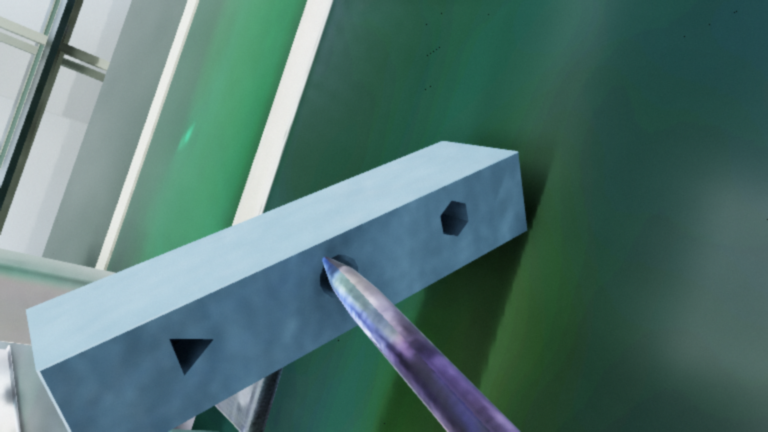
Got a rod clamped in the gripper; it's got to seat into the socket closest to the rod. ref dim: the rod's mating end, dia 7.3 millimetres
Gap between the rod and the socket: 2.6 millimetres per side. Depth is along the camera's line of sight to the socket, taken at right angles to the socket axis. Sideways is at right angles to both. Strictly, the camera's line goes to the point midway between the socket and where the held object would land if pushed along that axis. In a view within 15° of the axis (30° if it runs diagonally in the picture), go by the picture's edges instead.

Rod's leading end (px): (325, 259)
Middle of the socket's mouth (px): (339, 276)
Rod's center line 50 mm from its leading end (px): (420, 363)
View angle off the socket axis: 35 degrees
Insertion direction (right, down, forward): [-0.57, -0.20, 0.80]
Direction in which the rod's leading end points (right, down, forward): [-0.45, -0.33, 0.83]
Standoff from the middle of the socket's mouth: 2 mm
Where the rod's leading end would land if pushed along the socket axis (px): (321, 257)
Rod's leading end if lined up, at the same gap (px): (344, 278)
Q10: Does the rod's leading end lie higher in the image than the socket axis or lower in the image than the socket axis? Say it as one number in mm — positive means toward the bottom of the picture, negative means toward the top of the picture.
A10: -2
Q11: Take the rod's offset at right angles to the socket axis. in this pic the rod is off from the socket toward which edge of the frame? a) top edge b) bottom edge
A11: a
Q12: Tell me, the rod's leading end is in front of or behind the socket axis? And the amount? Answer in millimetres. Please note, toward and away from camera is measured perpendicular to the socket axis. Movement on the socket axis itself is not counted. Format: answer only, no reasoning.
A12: In front, 8 mm
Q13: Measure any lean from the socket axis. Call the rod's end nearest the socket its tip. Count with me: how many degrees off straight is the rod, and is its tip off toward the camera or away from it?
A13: 2 degrees, away from the camera.
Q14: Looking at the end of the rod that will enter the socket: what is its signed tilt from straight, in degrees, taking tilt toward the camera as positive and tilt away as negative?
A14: -2°
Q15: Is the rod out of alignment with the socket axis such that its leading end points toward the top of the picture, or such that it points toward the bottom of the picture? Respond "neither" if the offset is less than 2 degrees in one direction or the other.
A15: Up
